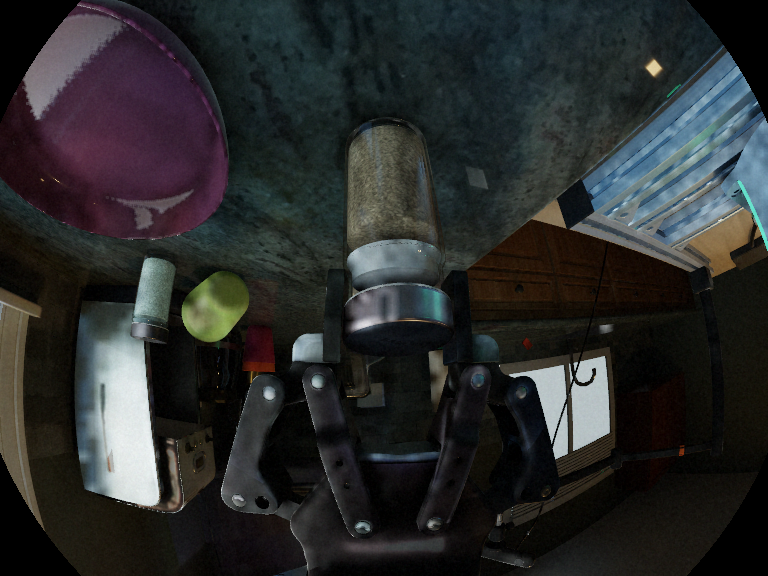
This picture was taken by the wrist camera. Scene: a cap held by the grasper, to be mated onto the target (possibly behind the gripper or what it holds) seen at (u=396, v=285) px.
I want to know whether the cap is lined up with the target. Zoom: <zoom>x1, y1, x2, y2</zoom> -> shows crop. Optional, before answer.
<zoom>320, 220, 480, 380</zoom>
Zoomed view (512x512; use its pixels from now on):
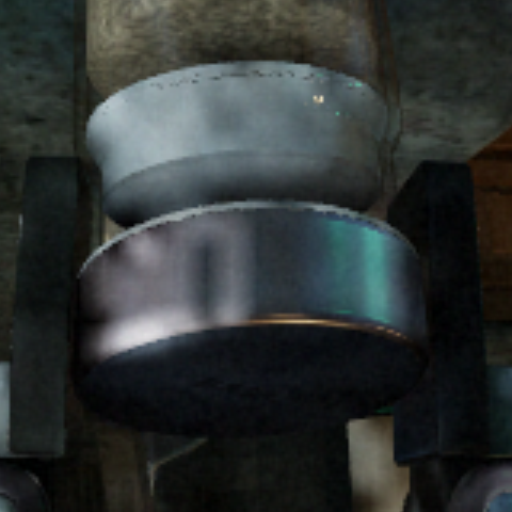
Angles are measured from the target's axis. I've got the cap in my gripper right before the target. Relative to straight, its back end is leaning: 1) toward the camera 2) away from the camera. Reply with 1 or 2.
1
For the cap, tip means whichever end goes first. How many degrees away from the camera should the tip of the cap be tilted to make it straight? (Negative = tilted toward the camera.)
-11.8°
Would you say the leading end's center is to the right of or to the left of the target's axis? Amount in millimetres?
right, 0.1 mm
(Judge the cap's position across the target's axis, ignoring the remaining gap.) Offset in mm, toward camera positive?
-3.1 mm
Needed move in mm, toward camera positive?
3.1 mm
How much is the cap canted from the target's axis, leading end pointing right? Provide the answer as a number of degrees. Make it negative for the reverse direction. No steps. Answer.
-0.9
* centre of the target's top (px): (243, 210)
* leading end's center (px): (248, 286)
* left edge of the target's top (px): (89, 220)
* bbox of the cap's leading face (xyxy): [75, 197, 419, 349]
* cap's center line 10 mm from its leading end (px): (254, 357)
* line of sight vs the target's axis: 71.7°
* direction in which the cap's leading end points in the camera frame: [-0.05, -0.87, 0.50]
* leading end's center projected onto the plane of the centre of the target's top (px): (244, 218)
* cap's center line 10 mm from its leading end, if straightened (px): (253, 362)
